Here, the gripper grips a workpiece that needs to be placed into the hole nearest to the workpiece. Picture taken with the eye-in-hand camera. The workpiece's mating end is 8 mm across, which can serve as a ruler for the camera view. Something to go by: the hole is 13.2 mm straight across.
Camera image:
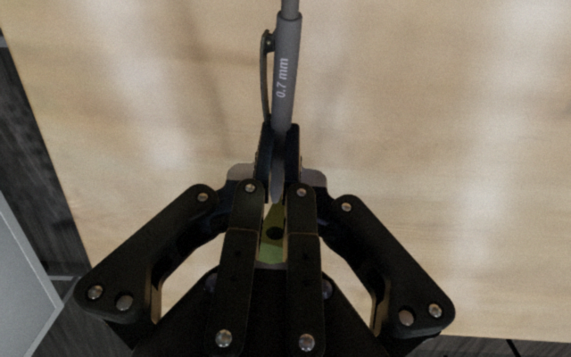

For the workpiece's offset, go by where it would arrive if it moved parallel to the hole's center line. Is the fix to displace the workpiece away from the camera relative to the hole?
No
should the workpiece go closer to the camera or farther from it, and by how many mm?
closer to the camera, 7.5 mm
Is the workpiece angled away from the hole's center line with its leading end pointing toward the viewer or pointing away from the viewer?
Away
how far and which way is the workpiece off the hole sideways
1.9 mm left
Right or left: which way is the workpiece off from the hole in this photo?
It's off to the left.
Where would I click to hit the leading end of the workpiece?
(275, 201)
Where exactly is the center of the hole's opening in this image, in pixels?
(275, 233)
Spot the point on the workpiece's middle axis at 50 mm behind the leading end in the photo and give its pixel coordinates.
(277, 154)
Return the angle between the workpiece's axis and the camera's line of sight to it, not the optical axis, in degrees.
31 deg
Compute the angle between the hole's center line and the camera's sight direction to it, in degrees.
46 deg
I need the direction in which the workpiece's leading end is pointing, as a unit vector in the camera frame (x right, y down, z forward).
[-0.05, 0.57, 0.82]
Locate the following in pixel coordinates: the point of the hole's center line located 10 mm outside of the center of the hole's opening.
(276, 222)
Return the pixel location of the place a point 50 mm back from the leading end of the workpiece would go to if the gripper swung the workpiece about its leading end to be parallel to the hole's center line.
(280, 134)
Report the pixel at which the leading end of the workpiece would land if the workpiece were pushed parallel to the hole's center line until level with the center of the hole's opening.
(273, 225)
